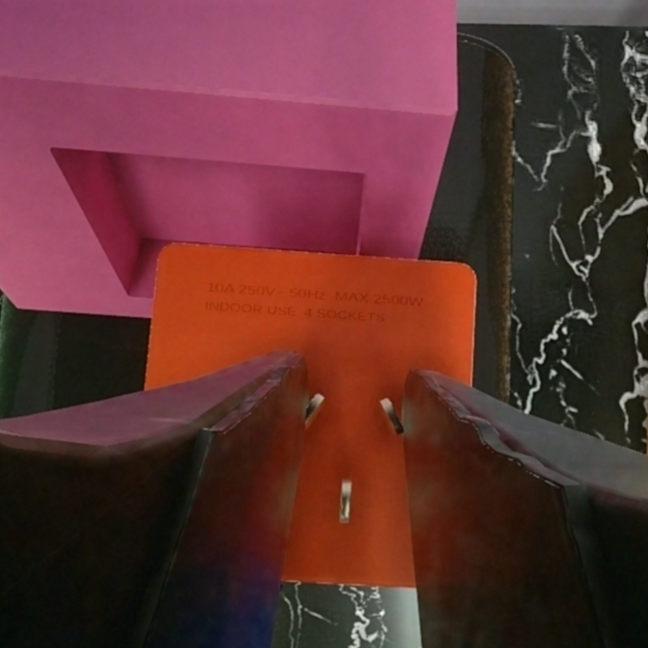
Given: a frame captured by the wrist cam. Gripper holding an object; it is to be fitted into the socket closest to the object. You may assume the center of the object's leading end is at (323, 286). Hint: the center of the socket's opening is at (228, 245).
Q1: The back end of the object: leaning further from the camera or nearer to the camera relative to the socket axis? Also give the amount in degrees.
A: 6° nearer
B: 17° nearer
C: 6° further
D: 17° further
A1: D

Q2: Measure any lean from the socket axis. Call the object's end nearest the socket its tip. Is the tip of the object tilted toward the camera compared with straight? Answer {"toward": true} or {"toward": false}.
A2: {"toward": true}
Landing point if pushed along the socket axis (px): (326, 254)
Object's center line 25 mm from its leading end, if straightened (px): (315, 387)

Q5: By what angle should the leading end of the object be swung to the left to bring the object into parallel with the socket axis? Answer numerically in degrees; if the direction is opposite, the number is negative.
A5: -2

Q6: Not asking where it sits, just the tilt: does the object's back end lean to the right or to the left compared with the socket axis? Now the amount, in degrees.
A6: 2° right

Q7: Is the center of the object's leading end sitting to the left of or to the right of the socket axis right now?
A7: Right

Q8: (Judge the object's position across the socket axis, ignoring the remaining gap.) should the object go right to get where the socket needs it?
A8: no
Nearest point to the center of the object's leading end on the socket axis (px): (223, 277)
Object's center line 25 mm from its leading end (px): (315, 394)
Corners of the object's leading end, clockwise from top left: (161, 240), (474, 262), (433, 318), (219, 303)

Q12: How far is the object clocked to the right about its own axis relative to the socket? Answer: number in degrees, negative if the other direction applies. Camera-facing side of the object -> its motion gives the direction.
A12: -1

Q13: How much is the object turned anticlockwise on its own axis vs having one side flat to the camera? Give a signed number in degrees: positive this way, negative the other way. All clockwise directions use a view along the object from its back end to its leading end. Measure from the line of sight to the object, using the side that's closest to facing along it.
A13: 3
